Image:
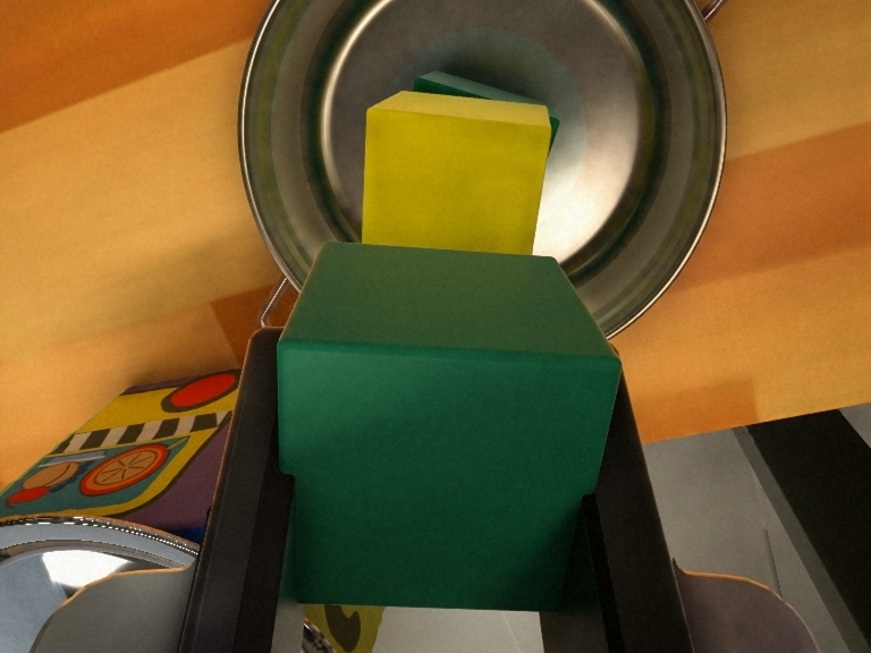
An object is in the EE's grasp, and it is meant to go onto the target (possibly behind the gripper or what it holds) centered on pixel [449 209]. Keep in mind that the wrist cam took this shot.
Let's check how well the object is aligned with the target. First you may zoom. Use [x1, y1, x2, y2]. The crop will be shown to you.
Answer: [200, 20, 740, 560]
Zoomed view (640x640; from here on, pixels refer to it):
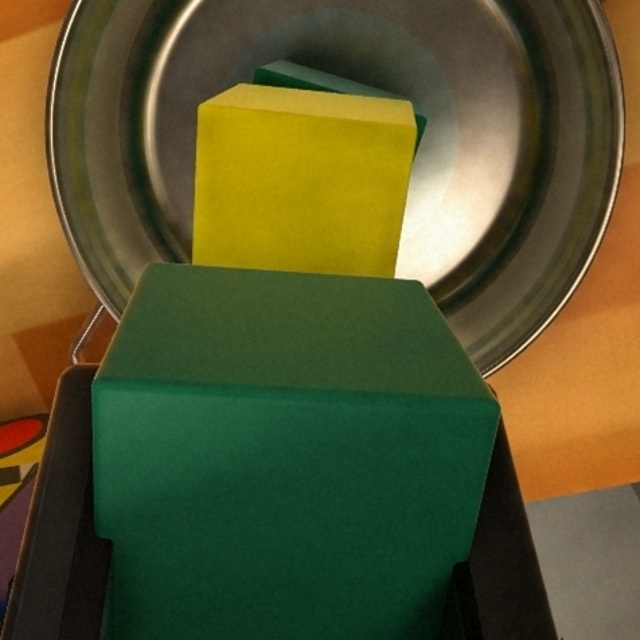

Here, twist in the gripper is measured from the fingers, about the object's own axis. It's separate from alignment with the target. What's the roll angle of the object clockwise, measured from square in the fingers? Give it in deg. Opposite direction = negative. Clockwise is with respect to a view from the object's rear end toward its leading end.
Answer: 1

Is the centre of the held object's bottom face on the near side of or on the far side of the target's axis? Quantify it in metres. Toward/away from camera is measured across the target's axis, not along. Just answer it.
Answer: 0.0112 m to the far side

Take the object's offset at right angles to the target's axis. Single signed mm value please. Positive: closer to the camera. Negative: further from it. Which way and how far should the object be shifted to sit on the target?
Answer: 11.2

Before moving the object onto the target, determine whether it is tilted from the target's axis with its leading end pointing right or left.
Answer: Left

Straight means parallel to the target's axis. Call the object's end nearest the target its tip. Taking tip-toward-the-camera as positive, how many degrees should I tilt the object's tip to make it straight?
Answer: 4 degrees

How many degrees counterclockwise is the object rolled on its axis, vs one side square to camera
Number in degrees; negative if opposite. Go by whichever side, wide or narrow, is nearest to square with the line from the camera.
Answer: -7

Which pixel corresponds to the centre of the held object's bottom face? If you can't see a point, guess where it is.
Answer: (274, 394)

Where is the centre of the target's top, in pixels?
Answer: (296, 224)

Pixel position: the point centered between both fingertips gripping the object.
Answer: (268, 433)

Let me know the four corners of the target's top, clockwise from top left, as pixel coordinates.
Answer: (196, 102), (419, 126), (386, 335), (188, 309)

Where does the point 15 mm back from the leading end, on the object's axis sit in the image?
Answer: (278, 464)

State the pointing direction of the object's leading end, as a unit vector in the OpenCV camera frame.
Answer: [-0.03, -0.40, 0.91]

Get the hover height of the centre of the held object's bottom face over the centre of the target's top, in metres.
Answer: 0.0280

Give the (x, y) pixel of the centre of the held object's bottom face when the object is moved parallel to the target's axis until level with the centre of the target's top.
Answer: (300, 306)

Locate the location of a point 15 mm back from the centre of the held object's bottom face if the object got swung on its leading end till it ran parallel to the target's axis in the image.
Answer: (252, 466)

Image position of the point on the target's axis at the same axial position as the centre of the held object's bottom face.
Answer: (266, 291)

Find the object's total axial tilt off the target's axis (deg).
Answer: 9
